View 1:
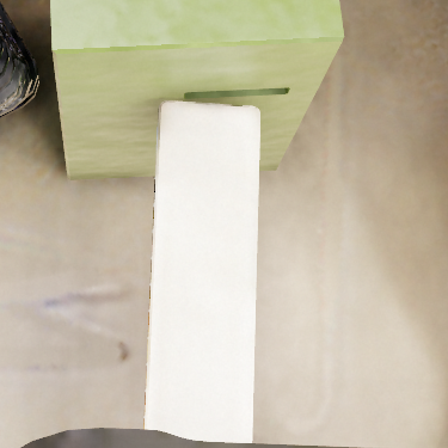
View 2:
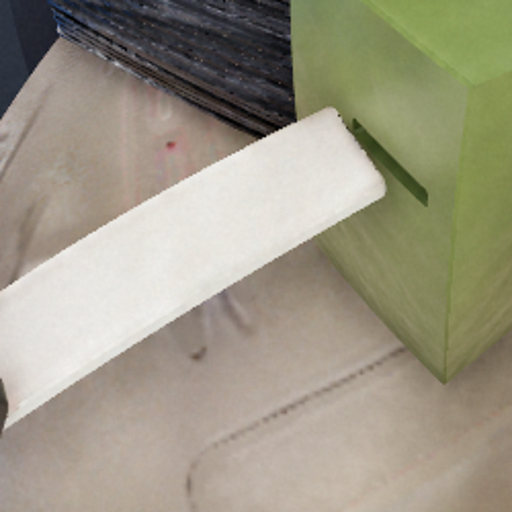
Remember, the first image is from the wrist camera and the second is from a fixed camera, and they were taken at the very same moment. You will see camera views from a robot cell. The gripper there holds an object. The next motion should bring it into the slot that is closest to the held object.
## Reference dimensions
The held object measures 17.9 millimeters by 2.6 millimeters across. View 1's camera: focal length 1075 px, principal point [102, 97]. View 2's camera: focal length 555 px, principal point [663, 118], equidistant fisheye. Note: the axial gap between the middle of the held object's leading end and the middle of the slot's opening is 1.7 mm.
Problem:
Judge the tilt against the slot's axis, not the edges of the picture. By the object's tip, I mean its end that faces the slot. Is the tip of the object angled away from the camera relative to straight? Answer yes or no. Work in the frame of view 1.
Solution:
no

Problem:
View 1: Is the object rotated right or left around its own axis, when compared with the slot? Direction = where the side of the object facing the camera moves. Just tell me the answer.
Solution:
Right

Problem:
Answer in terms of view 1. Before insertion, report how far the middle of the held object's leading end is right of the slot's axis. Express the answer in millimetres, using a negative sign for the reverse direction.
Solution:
-4.9

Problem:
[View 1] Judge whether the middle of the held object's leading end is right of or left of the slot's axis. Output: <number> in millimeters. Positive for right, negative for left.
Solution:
-4.9
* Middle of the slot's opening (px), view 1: [236, 93]
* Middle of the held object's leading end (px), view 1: [209, 104]
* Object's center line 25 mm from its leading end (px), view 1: [204, 246]
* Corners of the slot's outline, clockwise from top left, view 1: [184, 92], [290, 87], [287, 94], [183, 99]
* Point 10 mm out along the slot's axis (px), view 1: [241, 147]
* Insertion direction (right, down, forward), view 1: [-0.05, -0.94, 0.35]
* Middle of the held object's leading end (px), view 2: [359, 146]
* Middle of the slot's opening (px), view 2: [387, 160]
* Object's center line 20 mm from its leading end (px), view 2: [239, 210]
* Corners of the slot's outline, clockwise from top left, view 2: [352, 116], [428, 192], [427, 209], [353, 133]
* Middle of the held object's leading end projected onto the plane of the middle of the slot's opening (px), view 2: [368, 142]
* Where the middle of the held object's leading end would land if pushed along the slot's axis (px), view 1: [208, 95]
